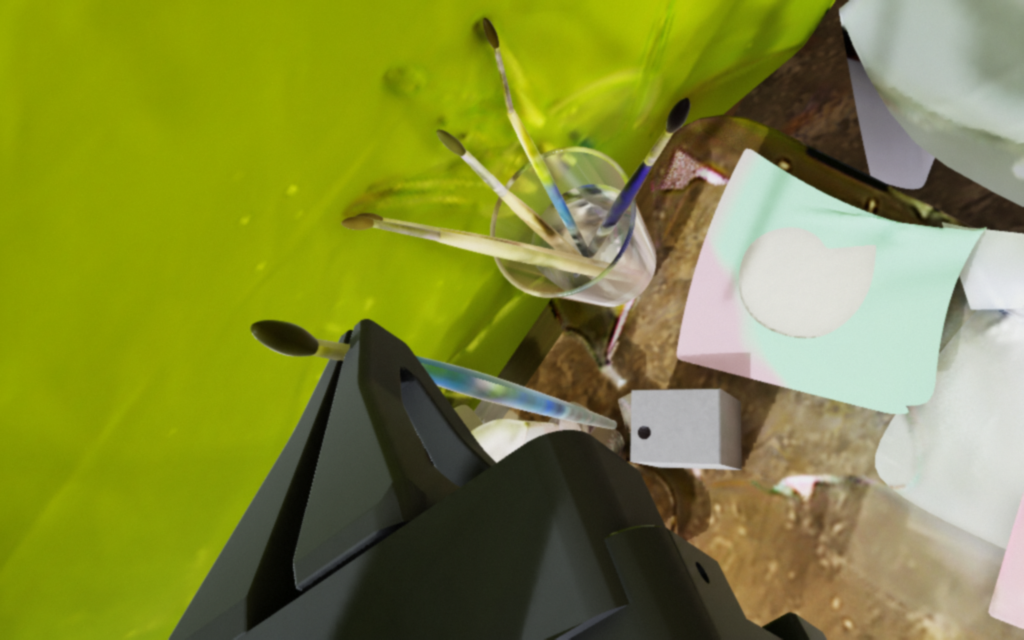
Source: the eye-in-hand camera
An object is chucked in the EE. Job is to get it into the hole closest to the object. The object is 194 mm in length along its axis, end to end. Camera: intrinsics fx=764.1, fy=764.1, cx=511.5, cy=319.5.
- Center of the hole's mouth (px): (644, 432)
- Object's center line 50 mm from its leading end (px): (565, 411)
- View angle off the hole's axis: 18 deg
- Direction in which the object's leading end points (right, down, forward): [0.44, 0.21, 0.87]
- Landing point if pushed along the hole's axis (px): (650, 436)

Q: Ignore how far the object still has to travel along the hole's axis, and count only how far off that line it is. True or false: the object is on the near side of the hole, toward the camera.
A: True

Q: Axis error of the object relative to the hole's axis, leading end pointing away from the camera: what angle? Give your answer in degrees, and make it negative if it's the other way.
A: 1

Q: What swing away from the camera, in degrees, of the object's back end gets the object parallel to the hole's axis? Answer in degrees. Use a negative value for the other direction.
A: 1

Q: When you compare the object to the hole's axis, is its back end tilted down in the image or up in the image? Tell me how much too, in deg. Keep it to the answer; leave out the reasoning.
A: 0 deg
